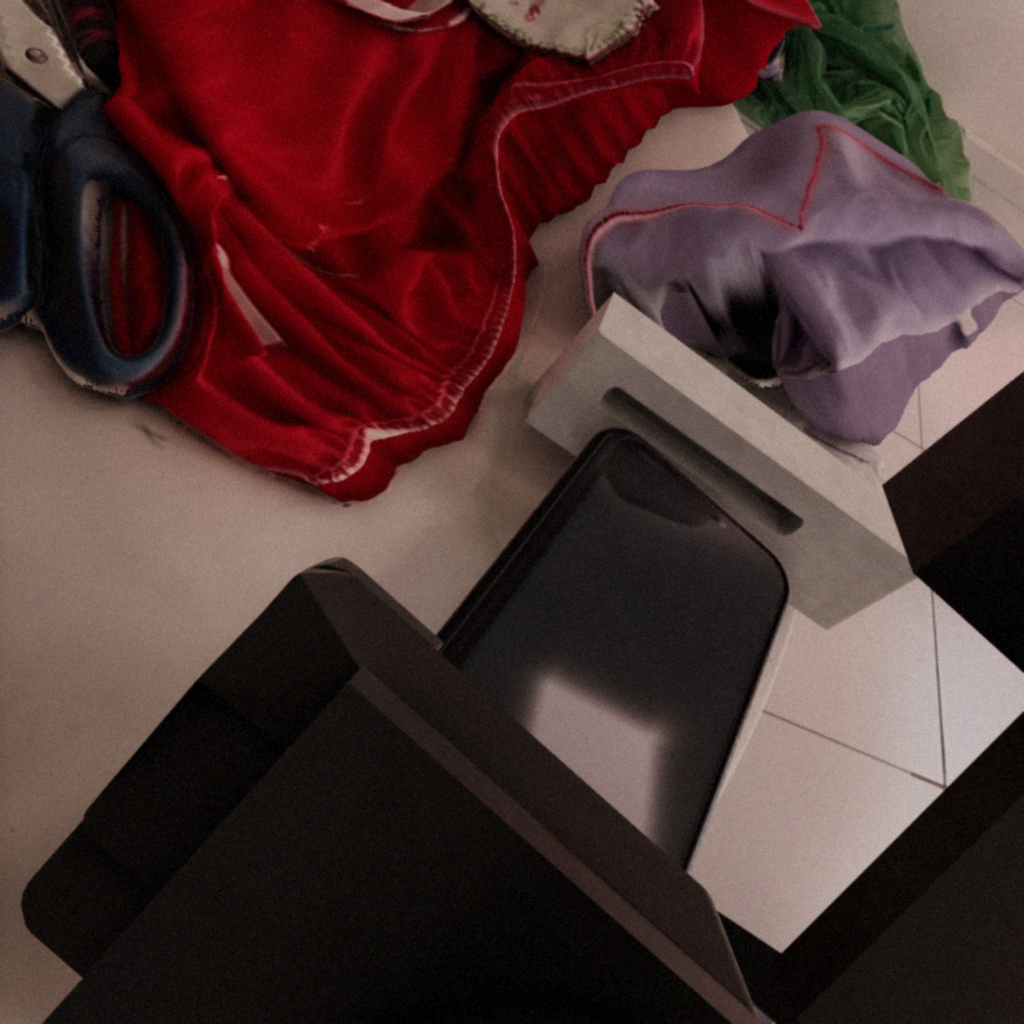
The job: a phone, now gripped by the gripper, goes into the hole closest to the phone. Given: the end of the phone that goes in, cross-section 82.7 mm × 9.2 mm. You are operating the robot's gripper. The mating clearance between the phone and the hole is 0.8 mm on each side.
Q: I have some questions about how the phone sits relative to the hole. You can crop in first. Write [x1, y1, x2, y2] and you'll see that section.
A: [474, 290, 1024, 840]
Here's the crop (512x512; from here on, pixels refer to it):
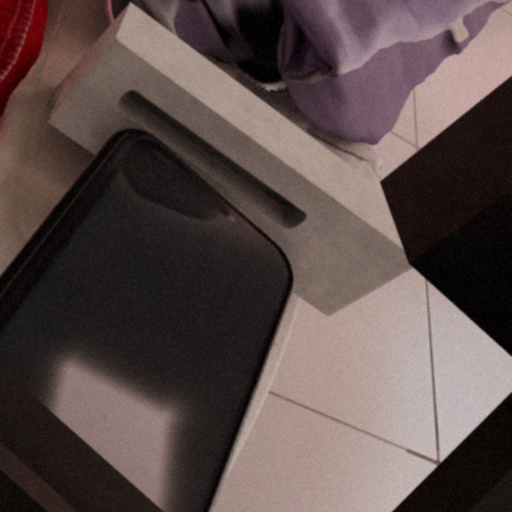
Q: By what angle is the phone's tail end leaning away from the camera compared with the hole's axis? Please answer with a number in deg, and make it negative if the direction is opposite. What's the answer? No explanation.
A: 0
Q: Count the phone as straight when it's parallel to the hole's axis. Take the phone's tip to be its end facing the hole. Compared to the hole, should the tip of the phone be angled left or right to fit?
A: Left.
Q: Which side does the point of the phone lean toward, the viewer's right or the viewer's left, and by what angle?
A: The viewer's right, 13°
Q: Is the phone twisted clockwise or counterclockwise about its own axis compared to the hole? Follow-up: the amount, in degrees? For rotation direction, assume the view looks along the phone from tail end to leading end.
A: 0°
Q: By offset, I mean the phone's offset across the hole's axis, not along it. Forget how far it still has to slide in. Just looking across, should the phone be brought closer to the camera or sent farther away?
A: closer
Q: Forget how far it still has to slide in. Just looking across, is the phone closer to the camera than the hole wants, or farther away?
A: farther away
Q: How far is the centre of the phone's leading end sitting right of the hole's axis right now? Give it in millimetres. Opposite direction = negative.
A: 1.1
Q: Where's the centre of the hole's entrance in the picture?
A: [212, 162]
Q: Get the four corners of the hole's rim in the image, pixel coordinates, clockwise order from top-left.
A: [130, 86], [310, 216], [289, 231], [112, 106]
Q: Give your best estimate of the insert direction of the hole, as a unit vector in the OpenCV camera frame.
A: [0.27, -0.63, 0.73]
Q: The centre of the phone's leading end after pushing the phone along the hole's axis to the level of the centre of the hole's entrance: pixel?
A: [214, 174]
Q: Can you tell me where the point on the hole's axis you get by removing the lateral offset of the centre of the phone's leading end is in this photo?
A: [210, 181]
